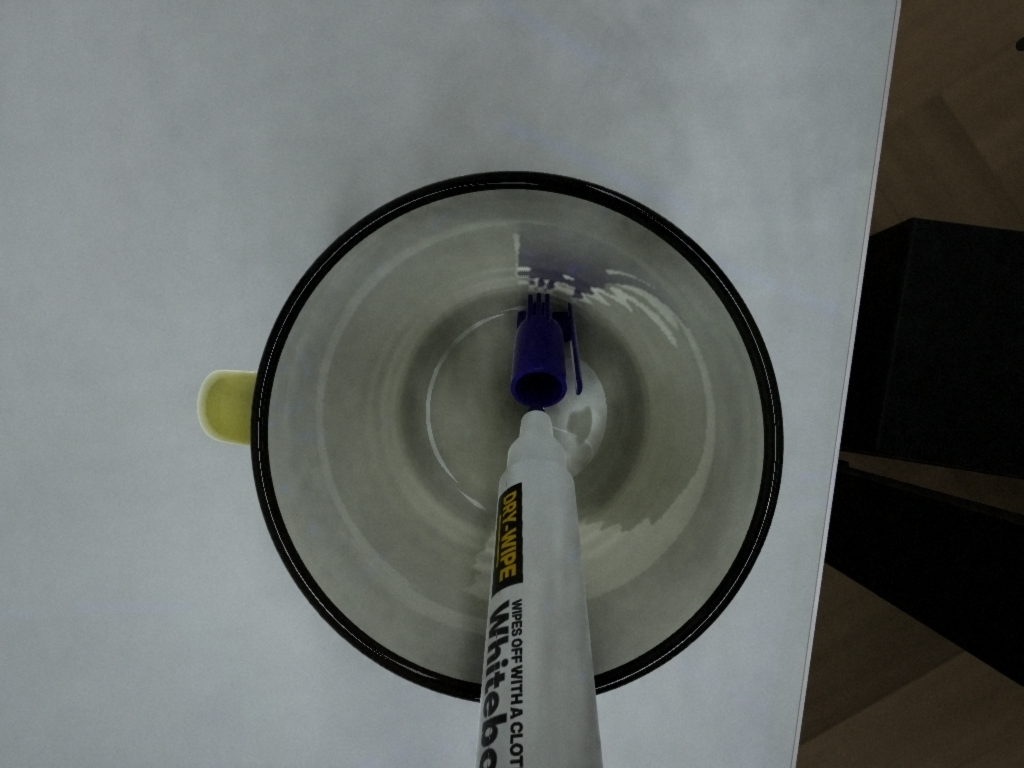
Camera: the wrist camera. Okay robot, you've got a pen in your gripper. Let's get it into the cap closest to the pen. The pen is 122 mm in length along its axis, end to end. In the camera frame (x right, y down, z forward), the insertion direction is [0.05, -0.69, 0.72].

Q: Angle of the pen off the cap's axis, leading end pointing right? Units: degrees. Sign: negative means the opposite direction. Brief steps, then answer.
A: Leading end at (536, 404)
50 mm back along its center line: (537, 586)
If it were straight, that would be at (532, 614)
The difference has a component of 4.7 px right
At about 6.05 px/mm, that's 4.7 / 6.05 = 0.8 mm
Its rear end leans asin(0.8 / 50) = 1° that way, so its leading end points left
Answer: -1
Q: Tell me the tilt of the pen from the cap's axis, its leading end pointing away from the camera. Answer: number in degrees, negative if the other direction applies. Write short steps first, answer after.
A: If it were straight, the pen would be seen about 46° from end-on
It's seen about 35° from end-on
Its rear end leans 46 - 35 = 11° towards the camera, so its leading end points away from the camera
Answer: +11
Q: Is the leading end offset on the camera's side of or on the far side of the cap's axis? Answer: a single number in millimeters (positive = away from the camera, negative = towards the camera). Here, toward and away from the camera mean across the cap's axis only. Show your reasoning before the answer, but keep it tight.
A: Leading end at (536, 404), cap at (538, 389)
Gap along the axis ≈ 10.7 mm
Pushed straight in, it lands at (536, 375)
Its miss has a component of 13.4 px towards the camera
Scale that way ≈ 2.64 px/mm
Offset = 13.4 / 2.64 = 5.1 mm
Answer: -5.1
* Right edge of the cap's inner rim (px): (562, 389)
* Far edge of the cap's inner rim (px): (538, 405)
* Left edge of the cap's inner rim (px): (514, 388)
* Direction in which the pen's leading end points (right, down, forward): [0.04, -0.54, 0.84]
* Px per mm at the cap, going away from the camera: 2.6
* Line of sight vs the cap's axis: 44°
